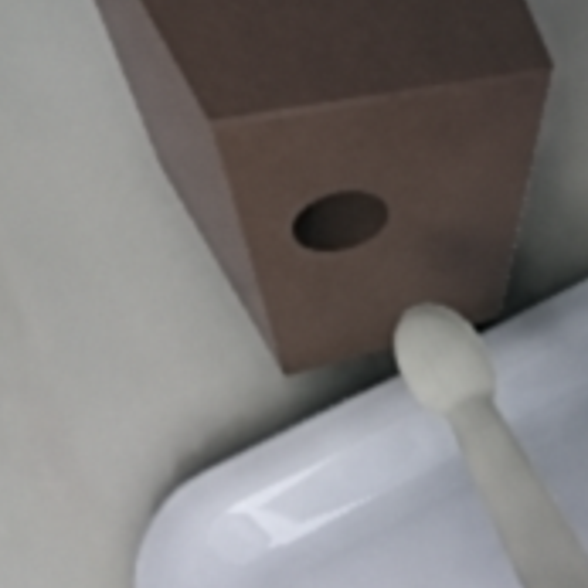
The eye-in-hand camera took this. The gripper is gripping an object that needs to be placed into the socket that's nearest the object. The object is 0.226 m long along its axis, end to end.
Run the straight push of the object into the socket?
No. Tilt the object's rear end 3.2 degrees away from the camera, pivoting on its leading end. Shift the object 4 mm left. Then guide it straight in.
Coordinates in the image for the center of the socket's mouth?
[341, 222]
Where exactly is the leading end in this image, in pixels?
[417, 309]
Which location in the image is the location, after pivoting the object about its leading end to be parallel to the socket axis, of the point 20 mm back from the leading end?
[480, 430]
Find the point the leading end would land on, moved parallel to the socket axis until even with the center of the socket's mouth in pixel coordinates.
[366, 212]
